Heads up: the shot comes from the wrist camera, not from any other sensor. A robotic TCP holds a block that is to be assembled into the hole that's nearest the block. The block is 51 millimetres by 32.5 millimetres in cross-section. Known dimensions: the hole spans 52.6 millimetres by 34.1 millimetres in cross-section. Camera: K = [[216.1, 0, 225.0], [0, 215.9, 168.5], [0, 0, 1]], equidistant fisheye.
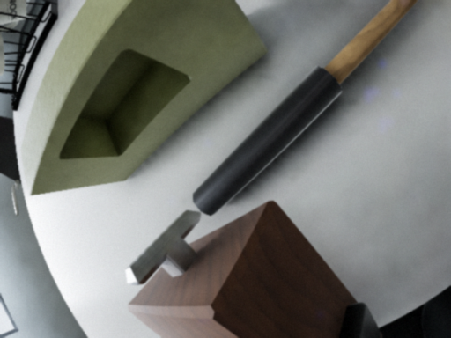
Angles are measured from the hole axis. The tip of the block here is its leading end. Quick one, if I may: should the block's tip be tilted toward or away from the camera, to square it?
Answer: Away
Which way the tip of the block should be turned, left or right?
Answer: It should be turned to the right.
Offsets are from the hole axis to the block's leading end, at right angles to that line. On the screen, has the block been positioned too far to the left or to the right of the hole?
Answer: It has been positioned too far to the left.
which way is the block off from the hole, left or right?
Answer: left
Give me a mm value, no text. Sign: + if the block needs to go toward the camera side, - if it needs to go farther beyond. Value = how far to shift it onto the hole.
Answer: -10
